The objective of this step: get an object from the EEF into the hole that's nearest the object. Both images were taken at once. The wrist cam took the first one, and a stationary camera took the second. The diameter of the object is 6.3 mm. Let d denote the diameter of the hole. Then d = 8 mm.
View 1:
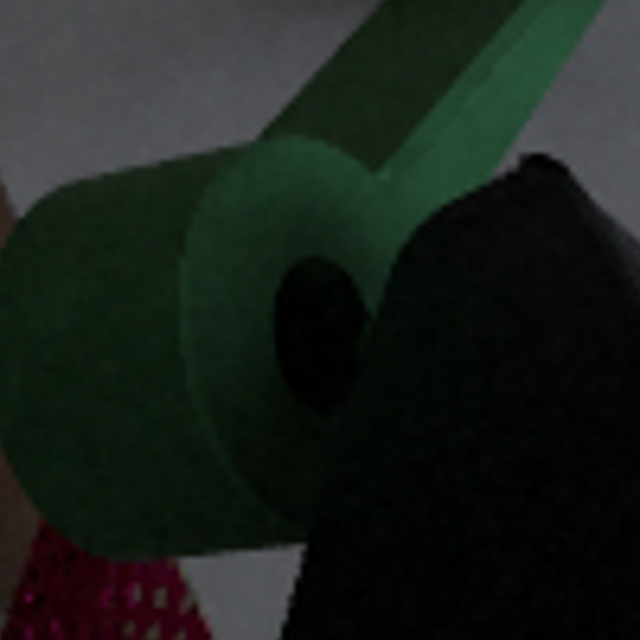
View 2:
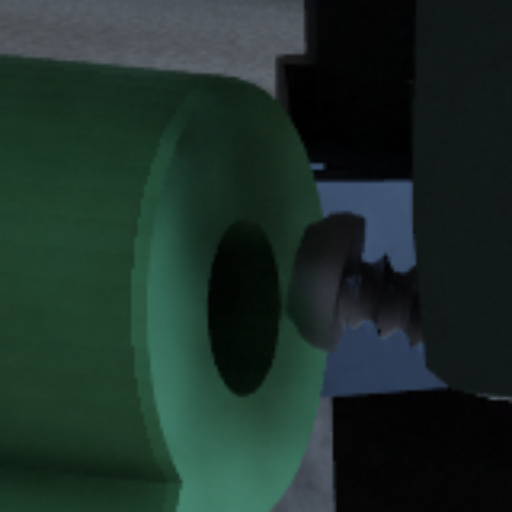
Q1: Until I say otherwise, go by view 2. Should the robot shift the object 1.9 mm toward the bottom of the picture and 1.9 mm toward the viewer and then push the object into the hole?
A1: Not yet. That move goes the wrong way. Tilt the object's back end 11 degrees toward the top of the picture and 15 degrees toward the viewer, pivoting on its leading end. Move the object 1.9 mm toward the bottom of the picture and 1.9 mm away from the viewer. Then slide it straight in.
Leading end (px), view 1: [389, 381]
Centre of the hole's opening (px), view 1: [323, 336]
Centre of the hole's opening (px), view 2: [244, 308]
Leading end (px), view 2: [297, 270]
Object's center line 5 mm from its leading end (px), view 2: [408, 303]
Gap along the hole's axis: 3.2 mm
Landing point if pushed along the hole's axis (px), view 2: [228, 263]
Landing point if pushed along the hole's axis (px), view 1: [337, 389]

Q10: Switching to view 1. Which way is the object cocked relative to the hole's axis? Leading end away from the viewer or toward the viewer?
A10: Away

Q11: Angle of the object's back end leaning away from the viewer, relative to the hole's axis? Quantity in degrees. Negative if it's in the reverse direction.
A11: -5
